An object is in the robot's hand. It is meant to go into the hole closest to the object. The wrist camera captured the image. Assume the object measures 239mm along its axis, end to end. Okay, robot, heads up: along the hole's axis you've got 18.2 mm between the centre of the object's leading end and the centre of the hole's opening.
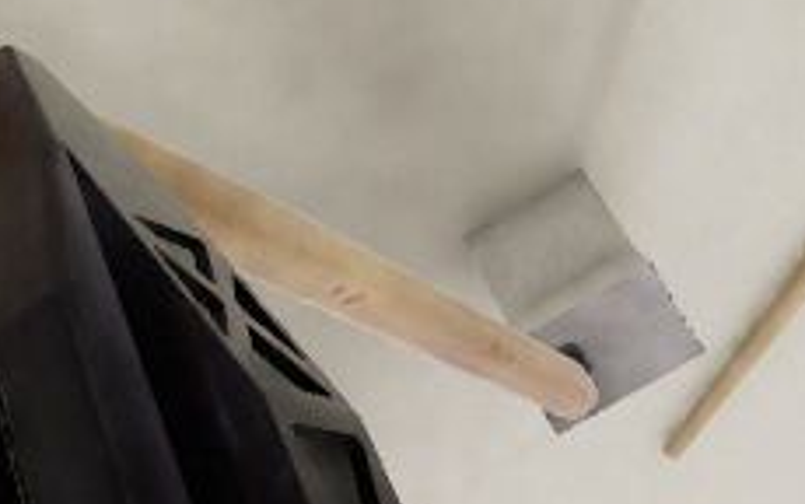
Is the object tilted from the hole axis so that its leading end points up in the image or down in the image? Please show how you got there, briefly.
Leading end at [576, 392]
50 mm back along its center line: [456, 333]
If it were straight, that would be at [593, 458]
The difference has a component of 113.0 px up in the image
At about 7.98 px/mm, that's 113.0 / 7.98 = 14.2 mm
Its tail end leans asin(14.2 / 50) = 16° that way, so its leading end points down in the image
Answer: Down
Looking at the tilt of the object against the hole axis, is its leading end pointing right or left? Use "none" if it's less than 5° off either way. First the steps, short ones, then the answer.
Leading end at [576, 392]
50 mm back along its center line: [456, 333]
If it were straight, that would be at [593, 458]
The difference has a component of 129.2 px left
At about 7.35 px/mm, that's 129.2 / 7.35 = 17.6 mm
Its tail end leans asin(17.6 / 50) = 21° that way, so its leading end points right
Answer: Right
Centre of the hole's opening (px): [567, 372]
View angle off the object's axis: 21°
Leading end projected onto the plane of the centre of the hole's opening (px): [572, 375]
